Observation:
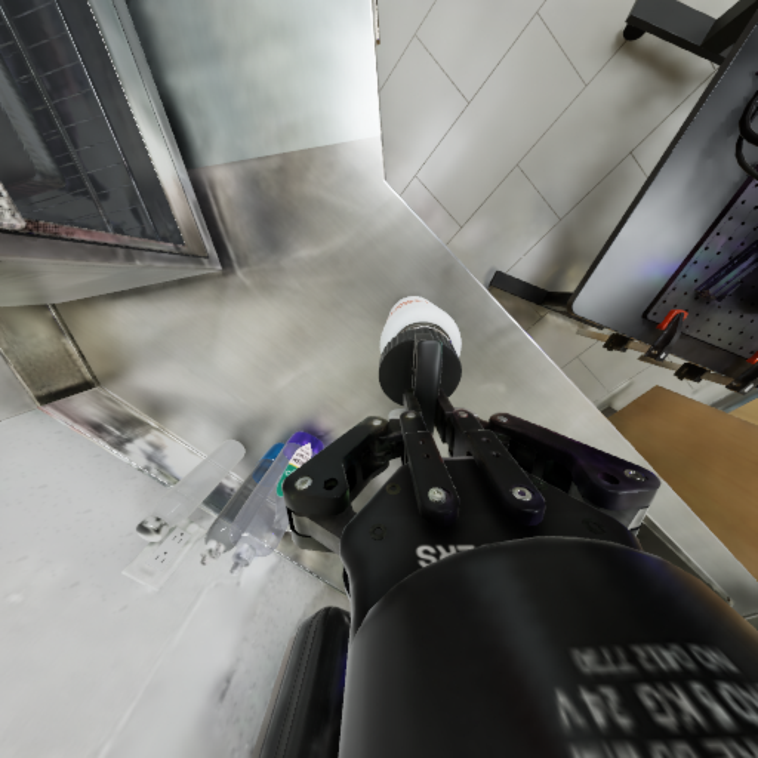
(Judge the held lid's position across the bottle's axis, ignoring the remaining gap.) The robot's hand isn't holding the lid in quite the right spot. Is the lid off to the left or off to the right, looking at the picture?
It's off to the left.
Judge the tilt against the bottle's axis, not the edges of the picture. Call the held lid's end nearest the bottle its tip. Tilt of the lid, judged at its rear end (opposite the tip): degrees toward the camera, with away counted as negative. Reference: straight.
-10°
